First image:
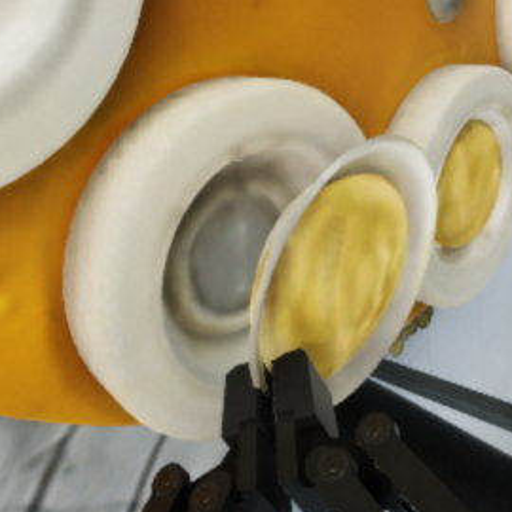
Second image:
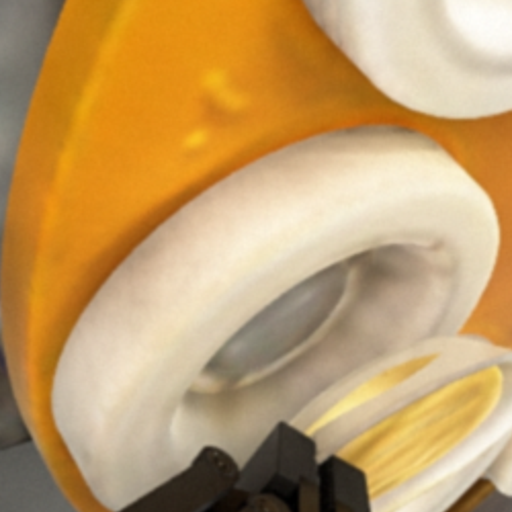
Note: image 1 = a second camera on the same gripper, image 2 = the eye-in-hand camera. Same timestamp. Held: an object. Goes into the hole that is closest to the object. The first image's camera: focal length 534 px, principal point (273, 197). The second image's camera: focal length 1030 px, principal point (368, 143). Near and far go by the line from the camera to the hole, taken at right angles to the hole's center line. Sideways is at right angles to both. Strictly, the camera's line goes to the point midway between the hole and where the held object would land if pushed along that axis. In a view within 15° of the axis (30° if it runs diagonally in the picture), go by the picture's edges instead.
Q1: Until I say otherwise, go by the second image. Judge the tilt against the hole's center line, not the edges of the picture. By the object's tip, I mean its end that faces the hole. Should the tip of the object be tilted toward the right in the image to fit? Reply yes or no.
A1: no
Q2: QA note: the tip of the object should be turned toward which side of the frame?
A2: Left
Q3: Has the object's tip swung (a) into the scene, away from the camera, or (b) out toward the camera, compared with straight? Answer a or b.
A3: b
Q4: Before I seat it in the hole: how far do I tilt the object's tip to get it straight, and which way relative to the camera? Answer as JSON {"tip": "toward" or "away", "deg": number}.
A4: {"tip": "away", "deg": 3}
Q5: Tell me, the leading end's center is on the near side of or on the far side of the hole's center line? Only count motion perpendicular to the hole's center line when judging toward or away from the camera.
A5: far side
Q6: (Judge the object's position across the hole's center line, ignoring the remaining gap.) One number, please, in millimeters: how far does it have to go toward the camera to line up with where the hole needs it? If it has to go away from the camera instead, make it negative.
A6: +5.1 mm
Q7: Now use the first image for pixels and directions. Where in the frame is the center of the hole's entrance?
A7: (270, 267)
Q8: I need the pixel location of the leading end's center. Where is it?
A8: (315, 260)
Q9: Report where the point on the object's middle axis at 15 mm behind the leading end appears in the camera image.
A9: (361, 282)
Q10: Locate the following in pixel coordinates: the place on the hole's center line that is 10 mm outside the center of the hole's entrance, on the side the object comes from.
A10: (295, 278)
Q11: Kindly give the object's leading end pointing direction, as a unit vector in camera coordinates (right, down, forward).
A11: [-0.71, -0.30, 0.64]
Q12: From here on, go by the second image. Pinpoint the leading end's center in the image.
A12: (370, 401)
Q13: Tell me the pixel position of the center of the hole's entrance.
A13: (316, 362)
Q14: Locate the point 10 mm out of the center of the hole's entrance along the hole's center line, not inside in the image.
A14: (342, 398)
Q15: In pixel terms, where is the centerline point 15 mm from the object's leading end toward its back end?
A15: (406, 462)
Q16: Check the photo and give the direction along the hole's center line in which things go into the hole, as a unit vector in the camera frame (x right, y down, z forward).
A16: [-0.57, -0.64, 0.51]
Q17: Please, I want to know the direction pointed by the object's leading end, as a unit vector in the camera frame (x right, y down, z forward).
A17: [-0.49, -0.73, 0.48]
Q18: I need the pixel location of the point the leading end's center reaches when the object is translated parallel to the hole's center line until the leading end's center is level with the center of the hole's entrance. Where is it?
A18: (337, 357)
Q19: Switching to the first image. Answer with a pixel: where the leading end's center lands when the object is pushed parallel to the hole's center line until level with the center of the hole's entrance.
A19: (283, 247)
